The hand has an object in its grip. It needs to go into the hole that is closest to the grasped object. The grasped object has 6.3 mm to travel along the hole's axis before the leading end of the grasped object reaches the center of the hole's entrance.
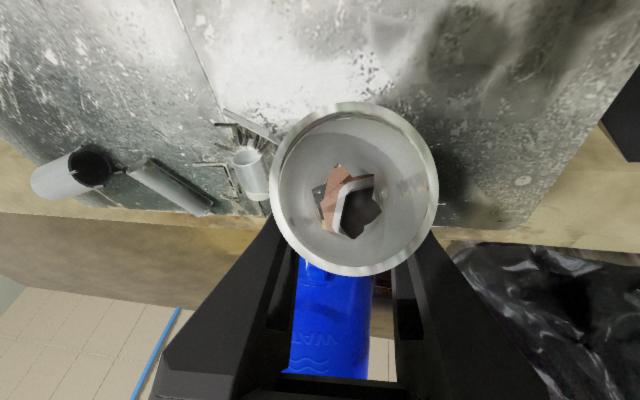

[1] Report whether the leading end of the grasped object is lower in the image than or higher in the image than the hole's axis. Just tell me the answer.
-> Higher
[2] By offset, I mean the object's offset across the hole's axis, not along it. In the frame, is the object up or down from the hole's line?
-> It's up from the line in the frame.
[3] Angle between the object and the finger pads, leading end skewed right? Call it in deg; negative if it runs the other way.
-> -1
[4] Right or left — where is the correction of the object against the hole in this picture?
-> Right
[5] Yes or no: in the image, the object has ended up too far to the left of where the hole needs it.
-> Yes
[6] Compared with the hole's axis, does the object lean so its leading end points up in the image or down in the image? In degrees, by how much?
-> 3° up
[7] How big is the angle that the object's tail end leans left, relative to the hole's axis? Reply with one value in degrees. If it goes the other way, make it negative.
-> +1
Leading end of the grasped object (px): (344, 204)
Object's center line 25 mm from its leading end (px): (345, 203)
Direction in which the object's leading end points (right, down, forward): [0.08, 0.05, 1.00]
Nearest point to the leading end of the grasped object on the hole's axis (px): (373, 216)
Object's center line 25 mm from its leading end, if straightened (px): (346, 200)
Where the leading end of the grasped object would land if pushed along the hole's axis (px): (344, 205)
